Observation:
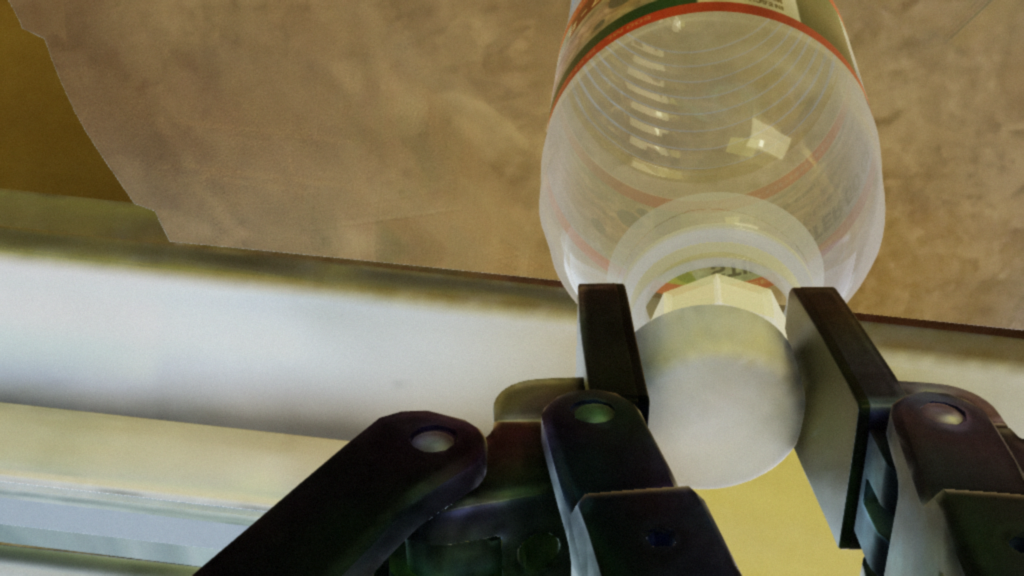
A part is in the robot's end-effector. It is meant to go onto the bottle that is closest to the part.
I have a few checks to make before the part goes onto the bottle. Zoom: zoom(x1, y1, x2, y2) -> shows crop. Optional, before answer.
zoom(490, 216, 850, 576)
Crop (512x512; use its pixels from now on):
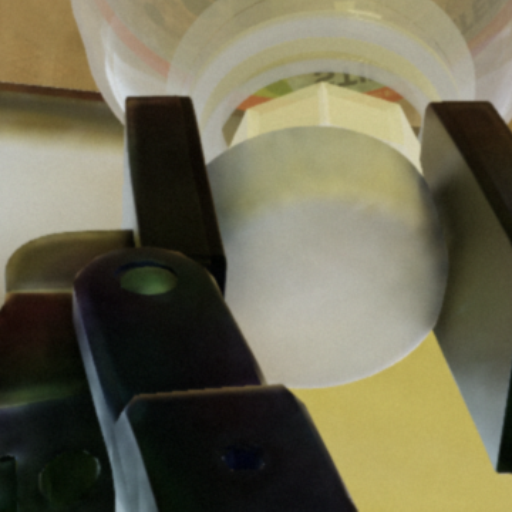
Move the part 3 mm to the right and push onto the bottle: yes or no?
No. Tilt the part's rear end 6° to the left and 2° further from the camera, pivoting on its leading end. Then make that move, and guide it straight on.
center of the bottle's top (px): (326,206)
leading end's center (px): (302,231)
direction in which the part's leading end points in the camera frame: [0.01, -0.56, 0.83]
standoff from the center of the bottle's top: 4 mm
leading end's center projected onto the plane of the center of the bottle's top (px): (301,209)
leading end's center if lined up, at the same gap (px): (327,228)
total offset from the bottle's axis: 3 mm
